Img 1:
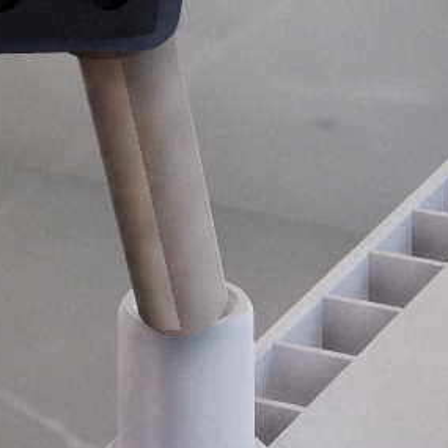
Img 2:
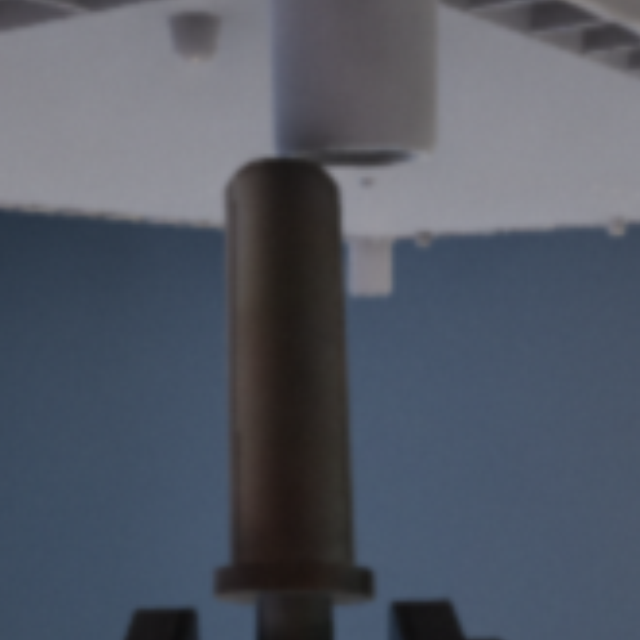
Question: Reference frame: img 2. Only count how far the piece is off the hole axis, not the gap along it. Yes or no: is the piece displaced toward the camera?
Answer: Yes

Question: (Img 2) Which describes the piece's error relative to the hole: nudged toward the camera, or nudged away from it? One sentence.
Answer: It's nudged toward the camera.

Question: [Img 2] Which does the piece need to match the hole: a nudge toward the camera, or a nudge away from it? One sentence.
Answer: It needs a nudge away from the camera.

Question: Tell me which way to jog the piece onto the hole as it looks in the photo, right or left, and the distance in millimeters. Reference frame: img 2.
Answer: Right, 9.0 millimeters

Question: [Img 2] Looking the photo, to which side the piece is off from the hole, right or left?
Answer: Left

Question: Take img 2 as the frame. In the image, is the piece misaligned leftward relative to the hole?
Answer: Yes

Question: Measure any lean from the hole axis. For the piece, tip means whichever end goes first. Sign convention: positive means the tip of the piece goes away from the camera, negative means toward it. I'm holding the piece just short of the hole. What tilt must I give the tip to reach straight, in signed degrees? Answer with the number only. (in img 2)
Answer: -13

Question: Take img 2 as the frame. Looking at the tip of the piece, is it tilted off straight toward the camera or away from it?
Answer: Away
